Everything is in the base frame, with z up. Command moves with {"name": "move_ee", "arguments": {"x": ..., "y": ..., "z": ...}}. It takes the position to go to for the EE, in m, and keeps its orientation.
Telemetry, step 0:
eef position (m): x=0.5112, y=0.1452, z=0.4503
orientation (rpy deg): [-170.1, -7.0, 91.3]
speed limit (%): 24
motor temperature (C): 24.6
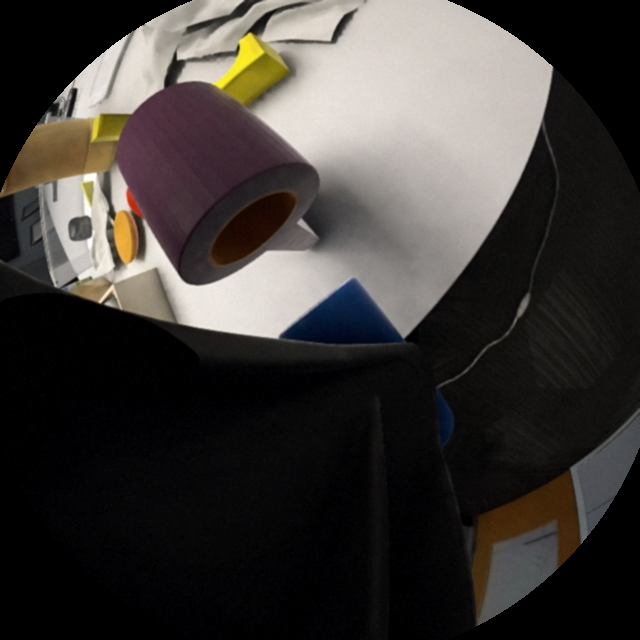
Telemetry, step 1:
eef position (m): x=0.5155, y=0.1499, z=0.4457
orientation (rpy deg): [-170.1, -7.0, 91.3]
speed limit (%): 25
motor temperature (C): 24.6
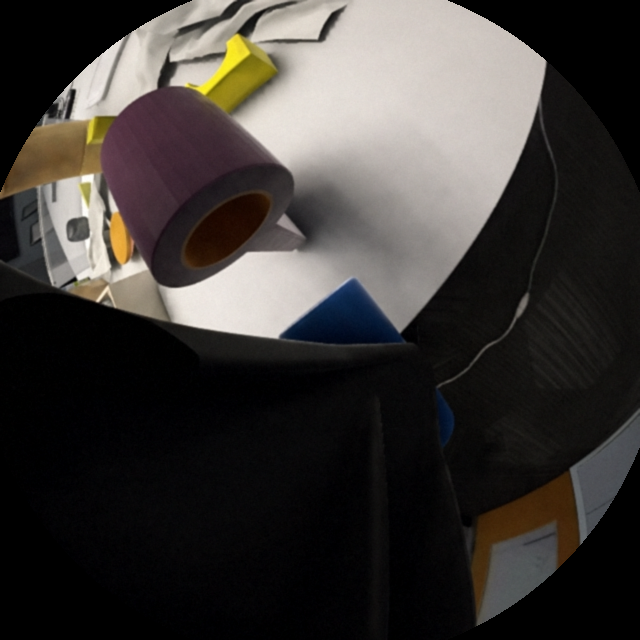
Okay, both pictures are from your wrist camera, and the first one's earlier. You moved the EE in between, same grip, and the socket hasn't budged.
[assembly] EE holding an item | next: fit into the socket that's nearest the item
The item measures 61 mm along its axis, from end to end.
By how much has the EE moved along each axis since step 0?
x=0.0043, y=0.0047, z=-0.0046

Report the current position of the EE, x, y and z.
x=0.5155, y=0.1499, z=0.4457

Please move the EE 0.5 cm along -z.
{"name": "move_ee", "arguments": {"x": 0.5155, "y": 0.1499, "z": 0.4407}}
